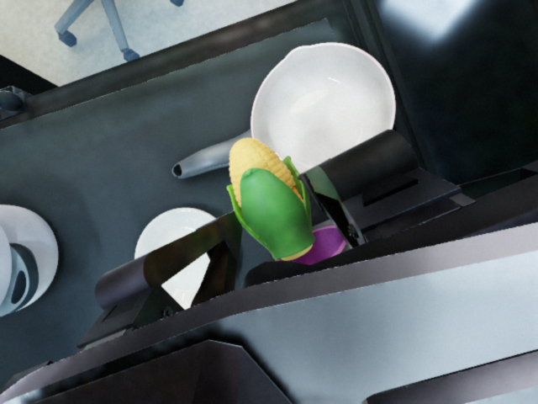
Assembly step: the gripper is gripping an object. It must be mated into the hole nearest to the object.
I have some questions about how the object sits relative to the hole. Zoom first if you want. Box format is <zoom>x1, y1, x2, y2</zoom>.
<zoom>190, 70, 410, 290</zoom>
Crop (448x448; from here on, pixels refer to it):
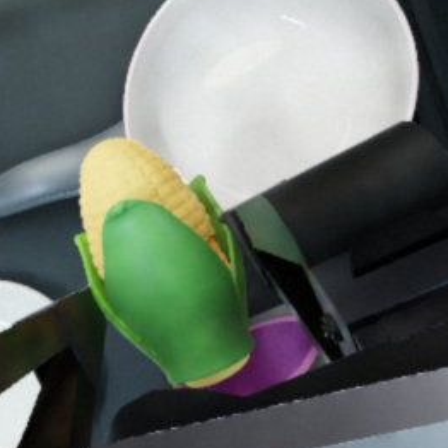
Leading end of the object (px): (217, 368)
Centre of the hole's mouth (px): (247, 359)
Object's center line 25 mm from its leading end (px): (182, 298)
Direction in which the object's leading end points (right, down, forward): [0.45, 0.89, 0.11]
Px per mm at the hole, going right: 3.1
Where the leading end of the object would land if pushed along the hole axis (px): (221, 376)
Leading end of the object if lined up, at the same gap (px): (243, 351)

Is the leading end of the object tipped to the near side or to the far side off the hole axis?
Near side

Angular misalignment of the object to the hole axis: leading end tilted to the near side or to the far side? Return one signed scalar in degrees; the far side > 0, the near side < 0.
-4

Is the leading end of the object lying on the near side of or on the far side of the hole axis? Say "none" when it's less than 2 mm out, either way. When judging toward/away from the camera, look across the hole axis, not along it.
Near side

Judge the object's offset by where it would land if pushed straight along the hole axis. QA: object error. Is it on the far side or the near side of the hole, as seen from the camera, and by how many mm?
Near side, 3 mm
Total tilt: 4°
